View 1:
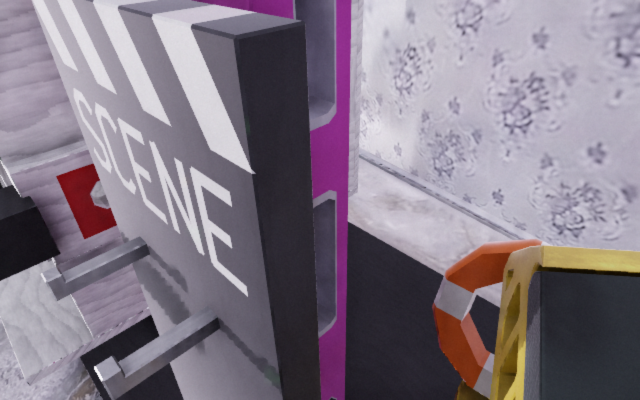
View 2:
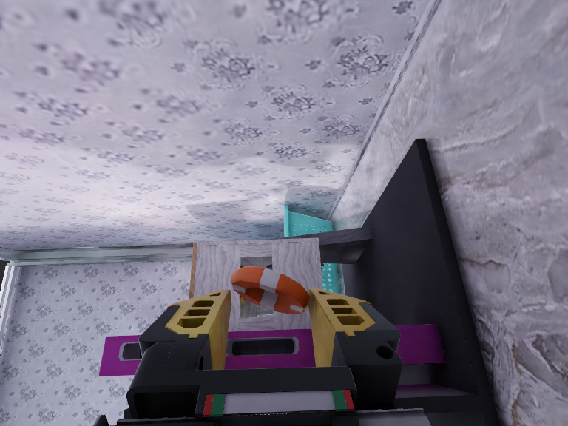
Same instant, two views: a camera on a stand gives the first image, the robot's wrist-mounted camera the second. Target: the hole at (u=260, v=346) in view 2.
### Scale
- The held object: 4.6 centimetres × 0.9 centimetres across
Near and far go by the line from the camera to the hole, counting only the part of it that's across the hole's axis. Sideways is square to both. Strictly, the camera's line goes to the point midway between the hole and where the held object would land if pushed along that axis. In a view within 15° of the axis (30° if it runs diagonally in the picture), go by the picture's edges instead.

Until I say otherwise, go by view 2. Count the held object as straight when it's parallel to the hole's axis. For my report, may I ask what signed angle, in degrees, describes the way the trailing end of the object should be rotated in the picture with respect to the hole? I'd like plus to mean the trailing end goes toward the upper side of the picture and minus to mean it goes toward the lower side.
-7.4°
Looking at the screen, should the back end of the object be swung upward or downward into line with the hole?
downward
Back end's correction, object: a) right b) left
b
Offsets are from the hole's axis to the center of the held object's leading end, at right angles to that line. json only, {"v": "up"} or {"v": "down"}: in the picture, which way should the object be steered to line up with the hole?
{"v": "down"}
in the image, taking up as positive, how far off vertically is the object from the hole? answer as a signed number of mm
+25.6 mm
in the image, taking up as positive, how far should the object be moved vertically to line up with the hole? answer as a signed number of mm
-25.6 mm
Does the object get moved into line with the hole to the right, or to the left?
left
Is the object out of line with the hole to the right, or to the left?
right
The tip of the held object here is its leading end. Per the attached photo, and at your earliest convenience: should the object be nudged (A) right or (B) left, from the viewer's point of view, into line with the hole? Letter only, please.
B
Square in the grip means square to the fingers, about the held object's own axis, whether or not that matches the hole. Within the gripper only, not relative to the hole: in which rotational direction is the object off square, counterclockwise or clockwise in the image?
Clockwise
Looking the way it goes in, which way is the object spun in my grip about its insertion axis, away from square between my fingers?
Clockwise
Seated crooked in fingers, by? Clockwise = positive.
+19.8°
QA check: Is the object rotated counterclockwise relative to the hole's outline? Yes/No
No
